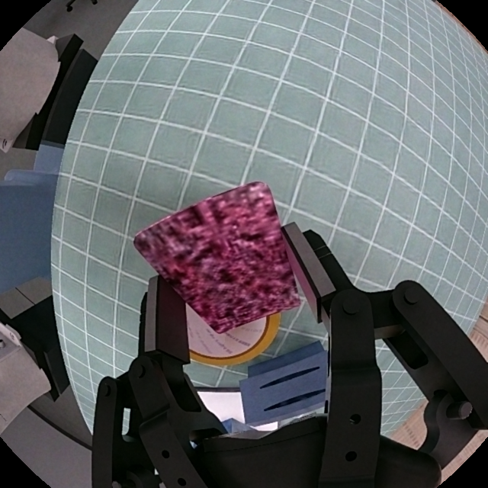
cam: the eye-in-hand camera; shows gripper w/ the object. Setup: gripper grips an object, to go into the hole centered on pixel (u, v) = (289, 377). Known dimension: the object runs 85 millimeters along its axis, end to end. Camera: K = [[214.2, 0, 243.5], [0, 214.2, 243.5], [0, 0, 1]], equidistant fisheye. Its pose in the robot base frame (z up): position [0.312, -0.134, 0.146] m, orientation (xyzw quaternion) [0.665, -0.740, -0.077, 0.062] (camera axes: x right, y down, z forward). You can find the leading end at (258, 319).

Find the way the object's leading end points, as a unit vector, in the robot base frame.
[-0.84, -0.23, -0.49]
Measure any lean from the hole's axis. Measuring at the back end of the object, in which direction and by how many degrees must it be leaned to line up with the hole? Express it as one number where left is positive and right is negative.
+3.9°
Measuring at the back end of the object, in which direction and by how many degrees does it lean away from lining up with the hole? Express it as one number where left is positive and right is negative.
-3.9°
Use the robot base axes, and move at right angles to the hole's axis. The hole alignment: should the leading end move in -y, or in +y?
+y
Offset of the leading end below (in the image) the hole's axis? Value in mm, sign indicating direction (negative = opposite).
-10.8
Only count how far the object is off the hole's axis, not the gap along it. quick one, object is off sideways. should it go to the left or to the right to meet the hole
to the left
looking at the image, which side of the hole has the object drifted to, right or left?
right
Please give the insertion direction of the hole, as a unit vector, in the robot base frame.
[-0.89, -0.29, -0.35]
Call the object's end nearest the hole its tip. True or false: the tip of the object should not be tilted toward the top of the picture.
True
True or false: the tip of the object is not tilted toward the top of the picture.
False
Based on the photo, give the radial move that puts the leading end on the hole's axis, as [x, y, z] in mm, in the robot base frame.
[-4.5, 2.2, 9.7]
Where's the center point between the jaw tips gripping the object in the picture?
(226, 268)
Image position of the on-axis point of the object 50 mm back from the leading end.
(228, 271)
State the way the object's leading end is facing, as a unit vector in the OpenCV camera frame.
[0.32, 0.70, 0.64]
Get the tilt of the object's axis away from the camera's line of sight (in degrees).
30.4°
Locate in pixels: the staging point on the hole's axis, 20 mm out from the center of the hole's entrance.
(283, 370)
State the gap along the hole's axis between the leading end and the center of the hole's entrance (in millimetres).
82.2 mm
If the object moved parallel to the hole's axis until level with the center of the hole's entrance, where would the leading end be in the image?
(289, 366)
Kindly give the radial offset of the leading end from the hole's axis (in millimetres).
10.9 mm
